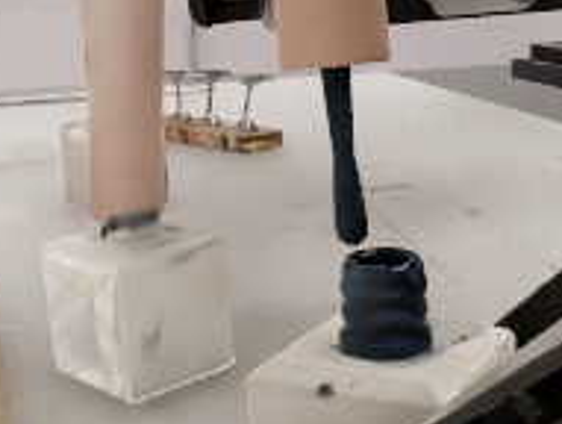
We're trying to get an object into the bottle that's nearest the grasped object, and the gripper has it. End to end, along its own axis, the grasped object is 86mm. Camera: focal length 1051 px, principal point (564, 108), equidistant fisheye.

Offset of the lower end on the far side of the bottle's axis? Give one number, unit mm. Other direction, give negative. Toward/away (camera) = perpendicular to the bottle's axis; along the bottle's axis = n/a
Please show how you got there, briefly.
Lower end at (353, 244), bottle at (382, 257)
Gap along the axis ≈ 1.3 mm
Pushed straight in, it lands at (353, 253)
Its miss has a component of 4.7 px to the far side
Scale that way ≈ 2.04 px/mm
Offset = 4.7 / 2.04 = 2.3 mm
Answer: 2.3

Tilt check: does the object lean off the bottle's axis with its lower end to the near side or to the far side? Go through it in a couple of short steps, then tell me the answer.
If it were straight, the object would be seen about 74° from end-on
It's seen about 79° from end-on
Its tail end leans 79 - 74 = 5° to the far side, so its lower end points to the near side
Answer: Near side

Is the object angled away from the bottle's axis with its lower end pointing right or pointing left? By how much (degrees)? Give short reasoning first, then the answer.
Lower end at (353, 244)
30 mm back along its center line: (331, 28)
If it were straight, that would be at (346, 28)
The difference has a component of 15.5 px left
At about 7.34 px/mm, that's 15.5 / 7.34 = 2.1 mm
Its tail end leans asin(2.1 / 30) = 4° that way, so its lower end points right
Answer: Right, 4 degrees

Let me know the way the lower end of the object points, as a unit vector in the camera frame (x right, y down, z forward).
[0.08, 0.99, 0.08]

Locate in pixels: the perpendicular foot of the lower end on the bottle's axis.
(381, 248)
